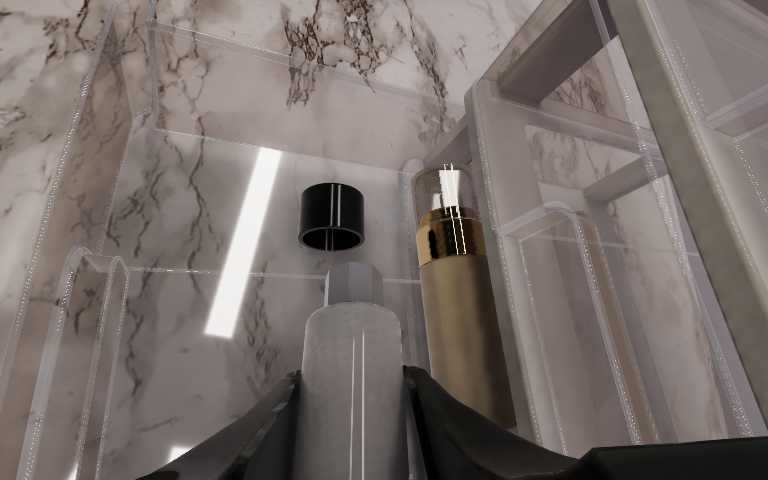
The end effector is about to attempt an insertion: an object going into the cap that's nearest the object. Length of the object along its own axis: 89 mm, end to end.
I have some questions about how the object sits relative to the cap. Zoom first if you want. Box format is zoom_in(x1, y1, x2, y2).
zoom_in(190, 80, 580, 470)
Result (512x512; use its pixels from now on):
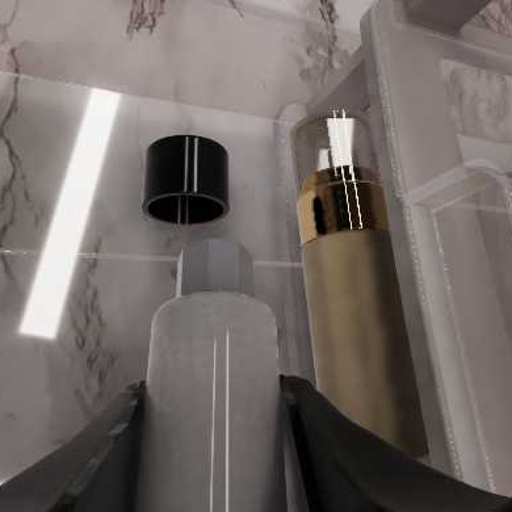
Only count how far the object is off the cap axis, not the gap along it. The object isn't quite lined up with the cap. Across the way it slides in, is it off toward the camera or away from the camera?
toward
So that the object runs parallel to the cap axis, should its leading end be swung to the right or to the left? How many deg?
left, 1 deg
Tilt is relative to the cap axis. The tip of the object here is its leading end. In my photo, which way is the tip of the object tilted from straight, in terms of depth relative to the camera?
Away from the camera
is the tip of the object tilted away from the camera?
yes
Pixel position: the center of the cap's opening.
[186, 210]
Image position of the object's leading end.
[215, 258]
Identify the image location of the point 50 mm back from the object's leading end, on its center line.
[212, 433]
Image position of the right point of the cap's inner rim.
[224, 210]
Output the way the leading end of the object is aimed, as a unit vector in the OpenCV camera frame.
[-0.03, -0.80, 0.60]
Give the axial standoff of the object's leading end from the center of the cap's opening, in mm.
17.5 mm
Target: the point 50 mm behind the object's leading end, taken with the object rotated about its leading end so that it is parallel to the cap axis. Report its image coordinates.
[215, 439]
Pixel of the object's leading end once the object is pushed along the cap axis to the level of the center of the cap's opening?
[215, 205]
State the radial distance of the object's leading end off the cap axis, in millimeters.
10.1 mm
